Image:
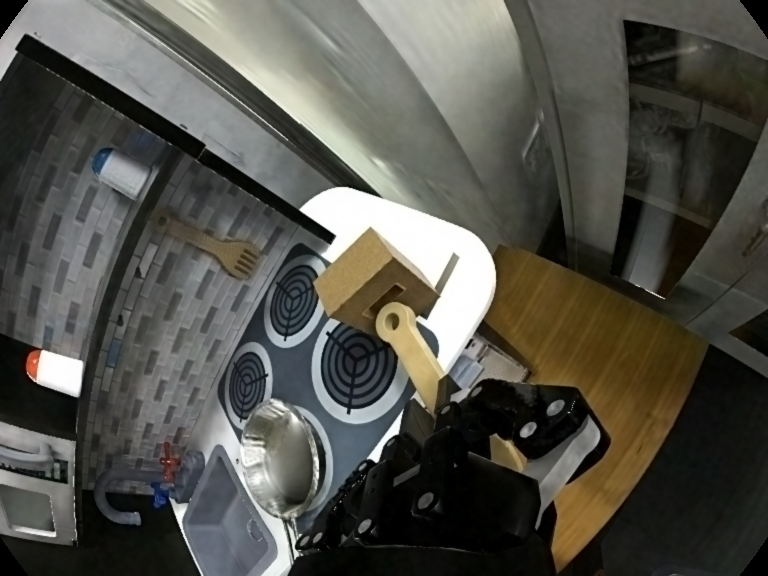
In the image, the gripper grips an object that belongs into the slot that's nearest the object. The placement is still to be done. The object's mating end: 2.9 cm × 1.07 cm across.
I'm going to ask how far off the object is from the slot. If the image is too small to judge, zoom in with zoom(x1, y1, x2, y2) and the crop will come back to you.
zoom(300, 250, 490, 440)
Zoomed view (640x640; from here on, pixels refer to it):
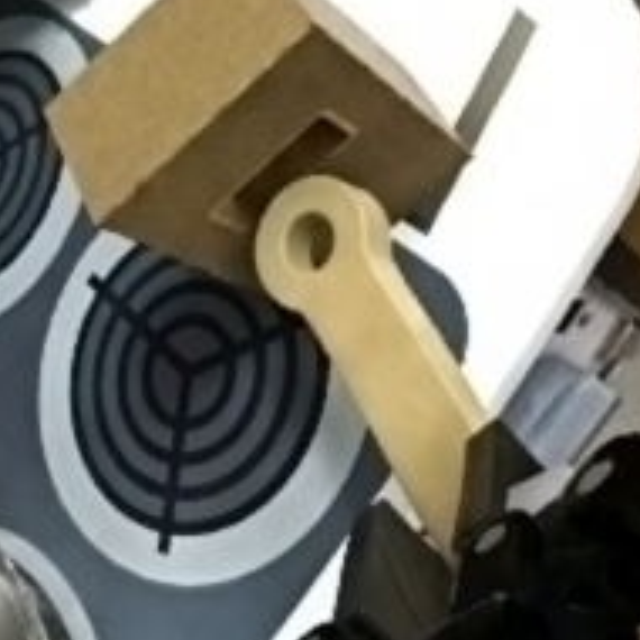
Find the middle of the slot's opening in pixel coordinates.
(283,173)
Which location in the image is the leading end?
(291,198)
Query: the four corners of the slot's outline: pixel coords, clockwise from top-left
(212,211), (321,113), (352,135), (247,228)
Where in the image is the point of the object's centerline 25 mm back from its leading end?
(342,283)
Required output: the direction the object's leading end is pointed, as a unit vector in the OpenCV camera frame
[-0.42, -0.67, 0.62]
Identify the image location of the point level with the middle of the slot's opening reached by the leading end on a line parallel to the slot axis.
(287,191)
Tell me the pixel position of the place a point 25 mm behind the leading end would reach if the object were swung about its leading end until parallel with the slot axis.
(345,284)
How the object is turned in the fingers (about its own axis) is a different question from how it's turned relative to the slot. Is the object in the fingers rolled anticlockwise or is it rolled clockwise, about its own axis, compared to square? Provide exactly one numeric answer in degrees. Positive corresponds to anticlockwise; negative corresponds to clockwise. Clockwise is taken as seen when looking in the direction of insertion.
+4
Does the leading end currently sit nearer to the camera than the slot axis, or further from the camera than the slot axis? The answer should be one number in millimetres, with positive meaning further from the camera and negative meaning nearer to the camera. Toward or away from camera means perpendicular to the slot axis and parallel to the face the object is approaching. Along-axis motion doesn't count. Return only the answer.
+7
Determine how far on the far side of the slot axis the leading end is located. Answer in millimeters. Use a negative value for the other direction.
+7
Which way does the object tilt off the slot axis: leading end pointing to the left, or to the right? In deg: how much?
1 degree right
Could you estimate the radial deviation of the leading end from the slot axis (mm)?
7
